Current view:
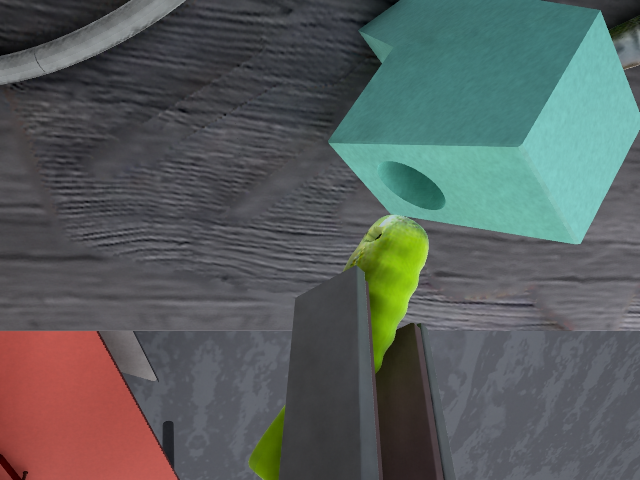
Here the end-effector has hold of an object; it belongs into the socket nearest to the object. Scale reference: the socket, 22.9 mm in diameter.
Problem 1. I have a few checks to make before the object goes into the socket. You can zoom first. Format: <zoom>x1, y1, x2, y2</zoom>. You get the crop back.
<zoom>300, 130, 520, 350</zoom>
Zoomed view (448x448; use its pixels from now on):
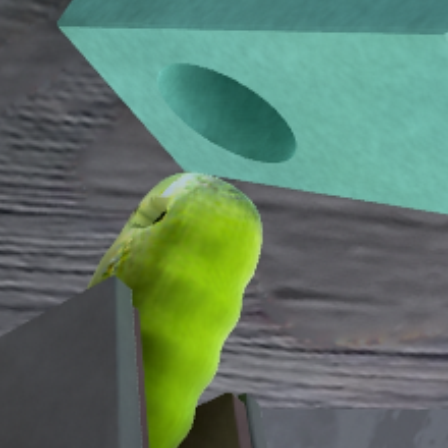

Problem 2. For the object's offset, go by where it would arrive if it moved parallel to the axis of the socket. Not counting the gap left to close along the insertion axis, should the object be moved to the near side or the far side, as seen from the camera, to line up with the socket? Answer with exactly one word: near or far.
far

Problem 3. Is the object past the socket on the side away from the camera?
No

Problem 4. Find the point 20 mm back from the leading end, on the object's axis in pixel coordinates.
[157, 313]

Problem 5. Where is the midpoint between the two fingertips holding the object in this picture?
[128, 380]

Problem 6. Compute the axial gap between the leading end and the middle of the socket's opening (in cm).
1.2 cm

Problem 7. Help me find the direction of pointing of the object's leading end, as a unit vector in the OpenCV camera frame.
[0.46, -0.85, 0.25]

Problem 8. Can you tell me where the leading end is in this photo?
[219, 189]

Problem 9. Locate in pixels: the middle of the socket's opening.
[225, 114]

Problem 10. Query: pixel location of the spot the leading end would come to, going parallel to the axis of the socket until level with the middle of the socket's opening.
[260, 124]

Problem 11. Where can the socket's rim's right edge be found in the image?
[293, 155]

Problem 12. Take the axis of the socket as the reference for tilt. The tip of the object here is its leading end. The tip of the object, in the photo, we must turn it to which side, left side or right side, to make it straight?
right

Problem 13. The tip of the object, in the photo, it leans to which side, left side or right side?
left

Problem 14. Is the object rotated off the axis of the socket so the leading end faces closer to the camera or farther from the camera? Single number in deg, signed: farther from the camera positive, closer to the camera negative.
-1
